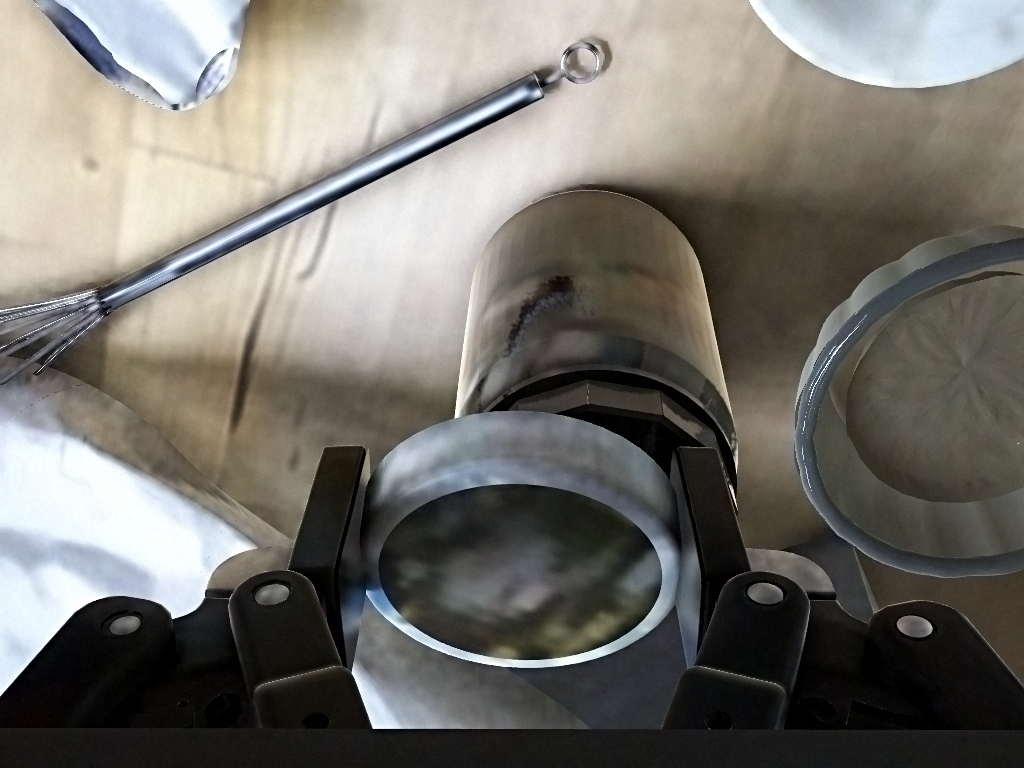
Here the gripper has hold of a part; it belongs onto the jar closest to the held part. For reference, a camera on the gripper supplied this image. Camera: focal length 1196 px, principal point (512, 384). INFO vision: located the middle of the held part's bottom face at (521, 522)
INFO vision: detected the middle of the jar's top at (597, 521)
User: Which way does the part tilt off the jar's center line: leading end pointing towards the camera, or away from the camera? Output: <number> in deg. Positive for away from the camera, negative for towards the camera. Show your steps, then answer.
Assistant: Leading end at (521, 522)
10 mm back along its center line: (519, 569)
If it were straight, that would be at (519, 559)
The difference has a component of 10.2 px away from the camera
At about 4.76 px/mm, that's 10.2 / 4.76 = 2.1 mm
Its tail end leans asin(2.1 / 10) = 12° that way, so its leading end points towards the camera
Answer: -12
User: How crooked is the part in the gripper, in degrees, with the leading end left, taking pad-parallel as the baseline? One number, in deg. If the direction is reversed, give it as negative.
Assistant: -1
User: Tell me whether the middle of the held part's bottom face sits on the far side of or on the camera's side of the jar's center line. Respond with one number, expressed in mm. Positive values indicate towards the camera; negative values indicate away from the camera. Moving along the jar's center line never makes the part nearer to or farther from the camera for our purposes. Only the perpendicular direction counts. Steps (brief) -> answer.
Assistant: Leading end at (521, 522), jar at (597, 521)
Gap along the axis ≈ 6.4 mm
Pushed straight on, it lands at (522, 499)
Its miss has a component of 21.5 px towards the camera
Scale that way ≈ 4.57 px/mm
Offset = 21.5 / 4.57 = 4.7 mm
Answer: 4.7
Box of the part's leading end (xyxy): [362, 407, 681, 617]
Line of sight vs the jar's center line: 38°
